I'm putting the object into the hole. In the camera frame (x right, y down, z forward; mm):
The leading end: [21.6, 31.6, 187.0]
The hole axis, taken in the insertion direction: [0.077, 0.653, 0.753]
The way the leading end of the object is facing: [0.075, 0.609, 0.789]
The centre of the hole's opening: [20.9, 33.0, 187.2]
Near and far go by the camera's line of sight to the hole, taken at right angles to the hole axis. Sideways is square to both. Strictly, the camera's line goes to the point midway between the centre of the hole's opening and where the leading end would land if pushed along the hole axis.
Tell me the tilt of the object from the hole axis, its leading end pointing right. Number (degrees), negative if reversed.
0

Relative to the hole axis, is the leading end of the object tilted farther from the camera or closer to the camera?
Farther

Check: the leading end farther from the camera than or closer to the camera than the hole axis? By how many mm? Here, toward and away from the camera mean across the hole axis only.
1.1 mm farther

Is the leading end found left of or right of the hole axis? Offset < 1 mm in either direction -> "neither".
neither
